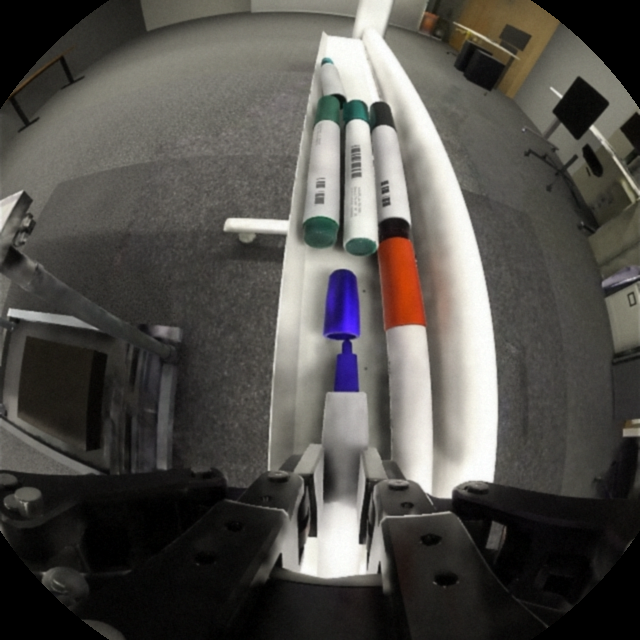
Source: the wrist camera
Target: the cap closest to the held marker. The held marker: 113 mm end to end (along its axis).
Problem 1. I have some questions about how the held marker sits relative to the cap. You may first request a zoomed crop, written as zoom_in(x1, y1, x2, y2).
zoom_in(300, 320, 410, 430)
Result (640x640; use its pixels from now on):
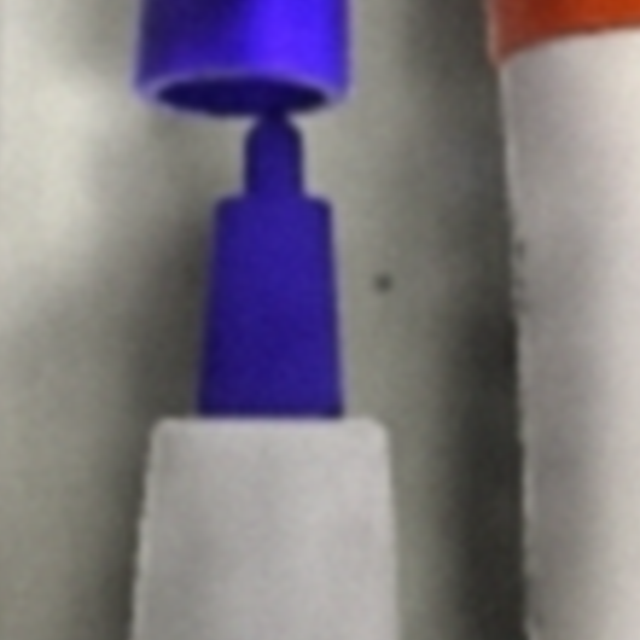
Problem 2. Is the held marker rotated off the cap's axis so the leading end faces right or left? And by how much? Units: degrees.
1° left
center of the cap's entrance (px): [241, 97]
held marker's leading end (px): [274, 106]
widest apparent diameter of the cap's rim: 169 px
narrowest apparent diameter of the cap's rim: 39 px
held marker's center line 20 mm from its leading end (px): [270, 393]
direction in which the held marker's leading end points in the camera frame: [0.03, -0.95, 0.32]
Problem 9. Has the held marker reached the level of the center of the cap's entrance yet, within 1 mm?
yes
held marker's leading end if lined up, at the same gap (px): [241, 104]
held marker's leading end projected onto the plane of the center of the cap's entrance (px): [274, 99]
